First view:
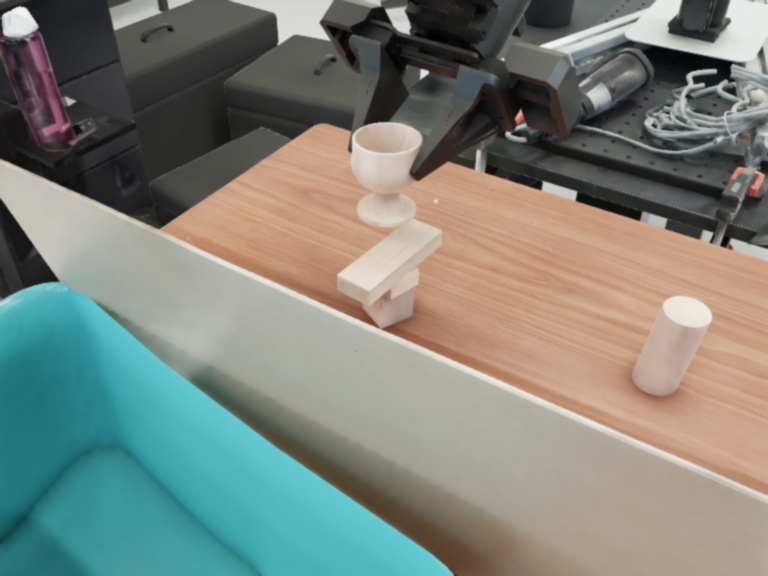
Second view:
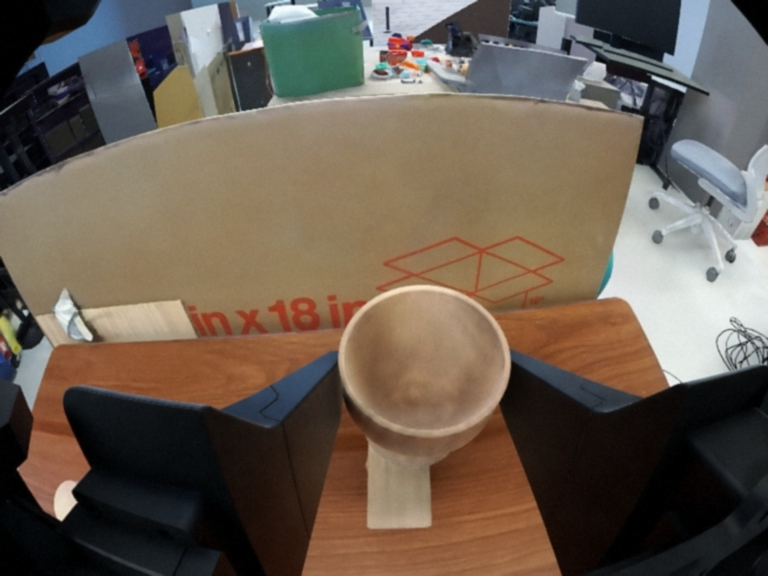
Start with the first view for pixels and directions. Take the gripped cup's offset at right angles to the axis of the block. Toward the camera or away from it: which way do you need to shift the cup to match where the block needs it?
Toward

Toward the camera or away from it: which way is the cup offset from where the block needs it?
Away

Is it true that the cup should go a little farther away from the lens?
No

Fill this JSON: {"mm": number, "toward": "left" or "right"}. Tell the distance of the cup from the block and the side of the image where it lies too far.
{"mm": 3.9, "toward": "left"}
